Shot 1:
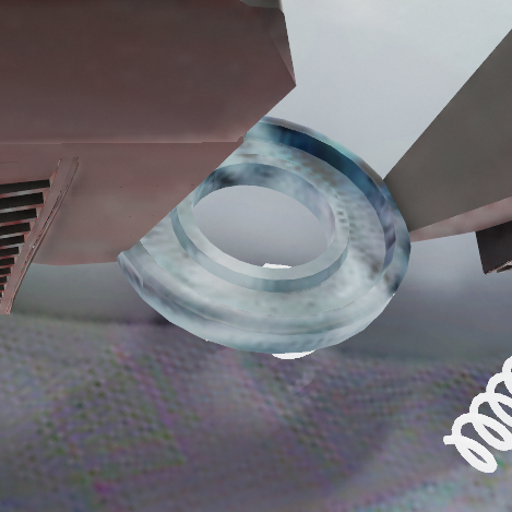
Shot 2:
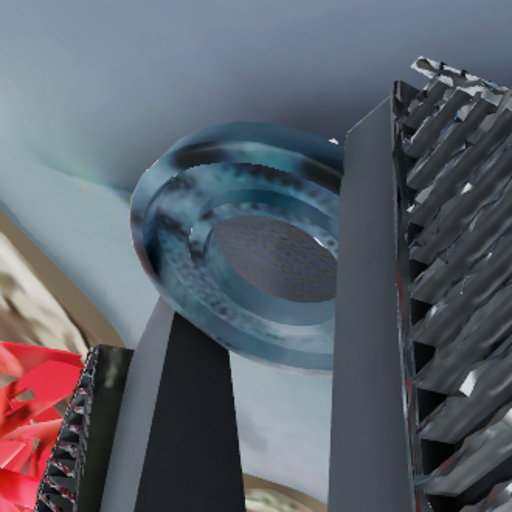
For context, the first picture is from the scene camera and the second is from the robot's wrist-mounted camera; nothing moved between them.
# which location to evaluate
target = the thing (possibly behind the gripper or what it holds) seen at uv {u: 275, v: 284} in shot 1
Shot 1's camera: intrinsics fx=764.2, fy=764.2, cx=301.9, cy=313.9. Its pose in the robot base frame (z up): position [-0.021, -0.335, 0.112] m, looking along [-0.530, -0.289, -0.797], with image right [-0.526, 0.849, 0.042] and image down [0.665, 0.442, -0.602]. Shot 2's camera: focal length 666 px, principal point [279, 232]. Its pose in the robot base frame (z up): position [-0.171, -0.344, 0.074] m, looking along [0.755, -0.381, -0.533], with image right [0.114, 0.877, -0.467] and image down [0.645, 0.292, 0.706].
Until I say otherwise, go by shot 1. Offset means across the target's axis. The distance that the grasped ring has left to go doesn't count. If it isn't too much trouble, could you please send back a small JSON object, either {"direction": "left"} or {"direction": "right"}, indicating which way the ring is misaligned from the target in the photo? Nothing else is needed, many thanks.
{"direction": "left"}
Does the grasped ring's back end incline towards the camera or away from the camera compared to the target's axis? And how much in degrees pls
away, 1°
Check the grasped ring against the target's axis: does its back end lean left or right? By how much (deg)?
right, 11°
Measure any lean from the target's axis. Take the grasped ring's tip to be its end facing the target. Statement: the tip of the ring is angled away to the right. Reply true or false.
false
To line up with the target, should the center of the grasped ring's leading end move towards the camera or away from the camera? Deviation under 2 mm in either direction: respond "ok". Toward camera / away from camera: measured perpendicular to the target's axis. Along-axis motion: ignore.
towards
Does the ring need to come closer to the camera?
Yes.
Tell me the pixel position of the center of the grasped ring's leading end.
[258, 234]
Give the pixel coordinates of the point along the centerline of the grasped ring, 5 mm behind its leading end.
[264, 212]
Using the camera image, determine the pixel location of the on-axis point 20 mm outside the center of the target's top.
[277, 196]
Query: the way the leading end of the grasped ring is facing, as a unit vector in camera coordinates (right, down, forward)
[-0.23, 0.61, 0.76]
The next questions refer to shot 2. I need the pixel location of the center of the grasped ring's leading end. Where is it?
[284, 251]
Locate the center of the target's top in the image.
[333, 236]
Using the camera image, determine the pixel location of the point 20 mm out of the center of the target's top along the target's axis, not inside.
[274, 335]
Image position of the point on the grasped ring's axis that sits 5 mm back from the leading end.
[273, 274]
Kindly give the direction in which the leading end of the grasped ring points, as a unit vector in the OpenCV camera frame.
[0.34, -0.66, 0.67]
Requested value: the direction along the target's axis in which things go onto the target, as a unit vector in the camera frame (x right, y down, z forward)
[0.47, -0.71, 0.53]
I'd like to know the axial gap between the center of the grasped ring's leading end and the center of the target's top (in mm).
7.2 mm
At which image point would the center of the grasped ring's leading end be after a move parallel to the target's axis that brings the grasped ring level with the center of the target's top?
[305, 219]
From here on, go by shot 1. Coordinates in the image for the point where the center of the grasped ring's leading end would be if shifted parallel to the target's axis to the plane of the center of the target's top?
[259, 263]
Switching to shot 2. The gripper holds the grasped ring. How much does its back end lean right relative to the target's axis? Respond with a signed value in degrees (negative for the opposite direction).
5
